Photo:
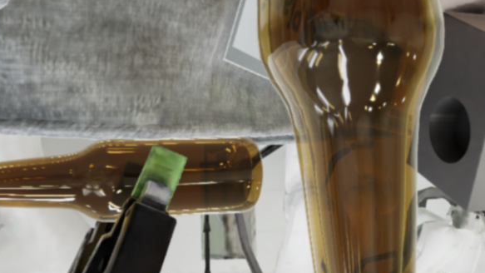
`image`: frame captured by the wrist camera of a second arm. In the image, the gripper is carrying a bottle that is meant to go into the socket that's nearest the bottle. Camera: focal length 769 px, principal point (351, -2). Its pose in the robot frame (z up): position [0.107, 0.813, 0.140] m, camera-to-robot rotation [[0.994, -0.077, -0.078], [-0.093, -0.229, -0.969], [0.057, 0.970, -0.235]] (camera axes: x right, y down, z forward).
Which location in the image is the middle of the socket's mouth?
(449, 129)
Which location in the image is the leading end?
(250, 173)
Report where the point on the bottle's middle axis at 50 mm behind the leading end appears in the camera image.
(183, 176)
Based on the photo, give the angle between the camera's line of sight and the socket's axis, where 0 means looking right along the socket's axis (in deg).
51°
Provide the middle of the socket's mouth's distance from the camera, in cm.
65.3 cm
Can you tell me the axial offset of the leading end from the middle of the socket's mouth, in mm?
174.9 mm
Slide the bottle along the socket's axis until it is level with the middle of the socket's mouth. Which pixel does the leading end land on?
(443, 164)
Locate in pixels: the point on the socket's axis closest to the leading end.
(256, 132)
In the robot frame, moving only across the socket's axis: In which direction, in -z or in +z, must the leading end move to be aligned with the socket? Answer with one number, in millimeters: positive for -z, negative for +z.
+27.8
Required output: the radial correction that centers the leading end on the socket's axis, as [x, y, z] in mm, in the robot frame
[7.1, 9.4, -27.8]
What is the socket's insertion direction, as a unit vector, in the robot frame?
[0.80, -0.60, 0.00]
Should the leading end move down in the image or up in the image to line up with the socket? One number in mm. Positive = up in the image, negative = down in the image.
+28.4
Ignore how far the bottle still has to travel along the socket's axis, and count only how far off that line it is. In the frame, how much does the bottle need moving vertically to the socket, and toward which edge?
28.4 mm, toward the top edge
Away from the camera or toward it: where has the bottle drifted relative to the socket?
Away from it
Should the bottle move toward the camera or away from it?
toward
